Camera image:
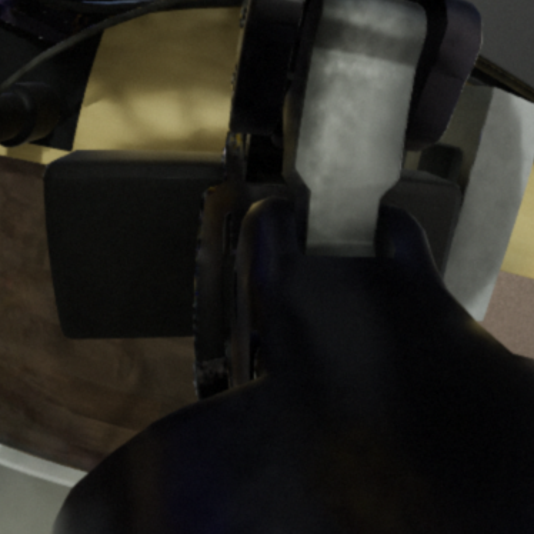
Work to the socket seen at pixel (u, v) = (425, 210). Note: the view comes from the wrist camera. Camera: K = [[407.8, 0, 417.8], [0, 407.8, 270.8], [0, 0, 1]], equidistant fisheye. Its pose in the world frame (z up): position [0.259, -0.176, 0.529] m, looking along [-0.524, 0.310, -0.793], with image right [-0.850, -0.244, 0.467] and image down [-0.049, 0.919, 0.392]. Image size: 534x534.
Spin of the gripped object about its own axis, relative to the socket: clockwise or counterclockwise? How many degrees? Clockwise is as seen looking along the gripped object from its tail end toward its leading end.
0 degrees
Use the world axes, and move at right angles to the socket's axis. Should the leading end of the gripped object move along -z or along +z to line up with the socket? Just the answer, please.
-z
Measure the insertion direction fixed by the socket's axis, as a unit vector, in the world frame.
[-1.00, 0.00, 0.00]
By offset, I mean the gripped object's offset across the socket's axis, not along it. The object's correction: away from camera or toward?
Away from the camera.
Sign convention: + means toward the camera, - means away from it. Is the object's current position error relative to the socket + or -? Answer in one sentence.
The error is +.
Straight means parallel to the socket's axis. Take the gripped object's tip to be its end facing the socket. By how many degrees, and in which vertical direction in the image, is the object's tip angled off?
3° up
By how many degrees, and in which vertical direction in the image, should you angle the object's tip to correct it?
3° down
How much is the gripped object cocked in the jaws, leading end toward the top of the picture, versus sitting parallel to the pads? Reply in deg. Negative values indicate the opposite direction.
0
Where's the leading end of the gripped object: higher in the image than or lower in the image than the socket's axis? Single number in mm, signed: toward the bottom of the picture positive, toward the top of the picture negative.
16.7
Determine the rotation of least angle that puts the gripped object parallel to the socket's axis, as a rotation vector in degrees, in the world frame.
[0, 0, -4]
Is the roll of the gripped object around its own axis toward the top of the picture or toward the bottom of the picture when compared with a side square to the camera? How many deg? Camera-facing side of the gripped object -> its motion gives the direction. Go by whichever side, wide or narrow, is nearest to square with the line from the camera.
Down, 19 degrees
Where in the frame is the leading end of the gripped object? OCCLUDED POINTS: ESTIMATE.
[433, 246]
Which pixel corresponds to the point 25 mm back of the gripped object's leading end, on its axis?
[384, 244]
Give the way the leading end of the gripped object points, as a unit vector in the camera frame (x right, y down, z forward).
[0.86, -0.01, 0.51]
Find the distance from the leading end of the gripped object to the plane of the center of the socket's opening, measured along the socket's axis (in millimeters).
2.7 mm
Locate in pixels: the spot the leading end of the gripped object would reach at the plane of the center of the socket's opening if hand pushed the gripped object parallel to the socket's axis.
[437, 246]
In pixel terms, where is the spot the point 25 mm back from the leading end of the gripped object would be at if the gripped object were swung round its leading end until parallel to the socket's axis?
[385, 241]
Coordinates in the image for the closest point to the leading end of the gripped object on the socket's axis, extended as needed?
[421, 209]
